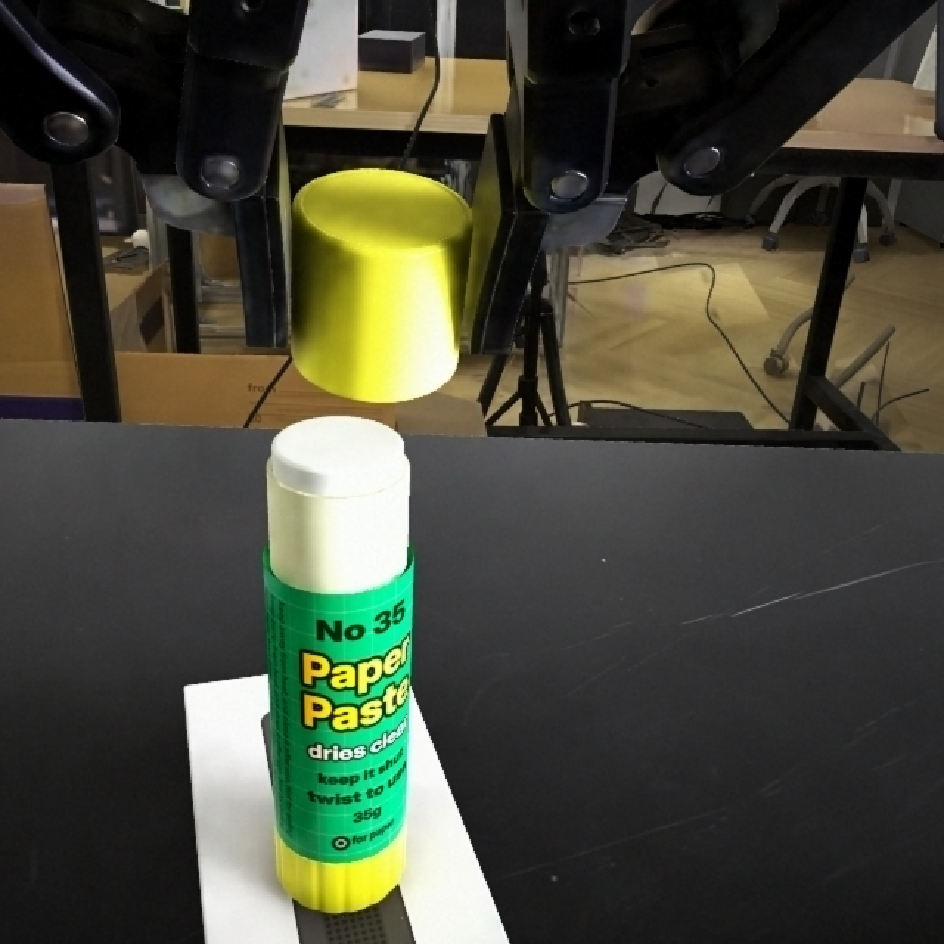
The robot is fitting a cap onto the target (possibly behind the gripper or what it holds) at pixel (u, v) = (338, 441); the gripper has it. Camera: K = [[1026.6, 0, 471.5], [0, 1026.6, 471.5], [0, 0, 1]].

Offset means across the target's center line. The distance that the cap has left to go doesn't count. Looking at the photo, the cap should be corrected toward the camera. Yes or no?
Yes

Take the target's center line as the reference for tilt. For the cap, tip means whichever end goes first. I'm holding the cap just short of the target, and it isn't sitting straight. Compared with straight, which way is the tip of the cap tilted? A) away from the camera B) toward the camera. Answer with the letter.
A

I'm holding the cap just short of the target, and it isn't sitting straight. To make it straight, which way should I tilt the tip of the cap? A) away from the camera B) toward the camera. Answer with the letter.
B

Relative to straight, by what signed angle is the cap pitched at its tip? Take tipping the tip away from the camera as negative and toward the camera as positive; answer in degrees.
-14.4°

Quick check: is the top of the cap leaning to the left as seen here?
No.

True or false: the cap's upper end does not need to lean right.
true

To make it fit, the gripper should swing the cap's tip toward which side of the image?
Right

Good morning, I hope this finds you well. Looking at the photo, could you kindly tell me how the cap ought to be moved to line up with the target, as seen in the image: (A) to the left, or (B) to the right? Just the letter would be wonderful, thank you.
A

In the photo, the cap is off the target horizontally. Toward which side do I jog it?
The left side

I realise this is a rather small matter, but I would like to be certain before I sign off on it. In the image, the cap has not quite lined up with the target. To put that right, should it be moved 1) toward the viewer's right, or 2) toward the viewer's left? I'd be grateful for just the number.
2
